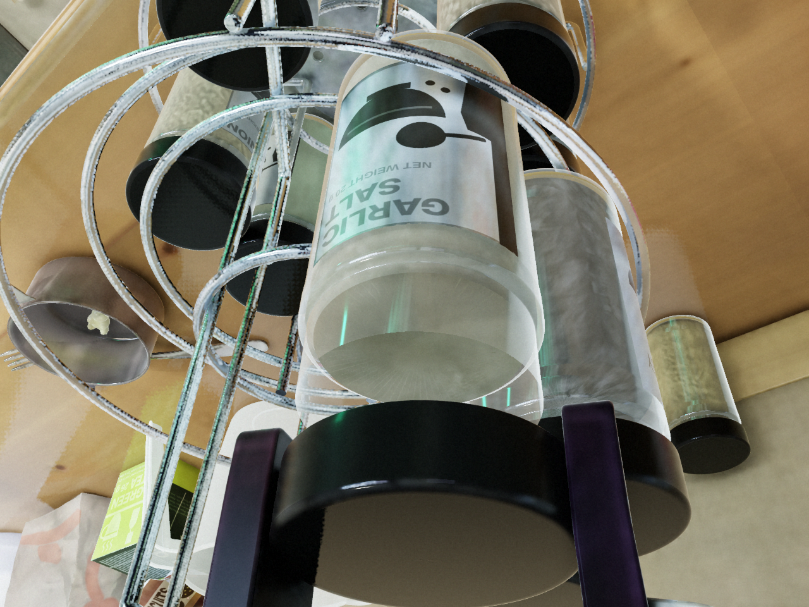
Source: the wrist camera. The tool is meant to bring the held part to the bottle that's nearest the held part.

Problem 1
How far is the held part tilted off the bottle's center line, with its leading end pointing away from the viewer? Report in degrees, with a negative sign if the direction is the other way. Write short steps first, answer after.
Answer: Leading end at [427, 480]
10 mm back along its center line: [426, 543]
If it were straight, that would be at [426, 543]
The difference has a component of 0.2 px away from the viewer
At about 2.8 px/mm, that's 0.2 / 2.8 = 0.1 mm
Its rear end leans asin(0.1 / 10) = 1° that way, so its leading end points toward the viewer
Final answer: -1

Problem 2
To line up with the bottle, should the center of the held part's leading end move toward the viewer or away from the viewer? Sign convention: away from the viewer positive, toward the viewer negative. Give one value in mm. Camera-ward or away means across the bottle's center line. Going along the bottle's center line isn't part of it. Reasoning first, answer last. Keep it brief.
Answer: Leading end at [427, 480], bottle at [419, 348]
Gap along the axis ≈ 24.0 mm
Pushed straight on, it lands at [430, 355]
Its miss has a component of 7.0 px away from the viewer
Scale that way ≈ 3.47 px/mm
Offset = 7.0 / 3.47 = 2.0 mm
Final answer: -2.0

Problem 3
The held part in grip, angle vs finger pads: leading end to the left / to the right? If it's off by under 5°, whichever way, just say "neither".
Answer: neither

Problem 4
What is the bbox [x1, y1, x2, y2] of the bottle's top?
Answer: [313, 273, 528, 407]

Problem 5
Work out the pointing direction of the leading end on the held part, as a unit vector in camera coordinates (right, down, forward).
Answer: [0.04, -0.75, 0.66]

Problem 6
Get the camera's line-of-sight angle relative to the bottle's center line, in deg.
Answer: 52

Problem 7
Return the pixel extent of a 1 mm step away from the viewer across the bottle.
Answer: 3.5

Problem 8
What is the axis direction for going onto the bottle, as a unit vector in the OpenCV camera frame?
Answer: [0.04, -0.75, 0.66]
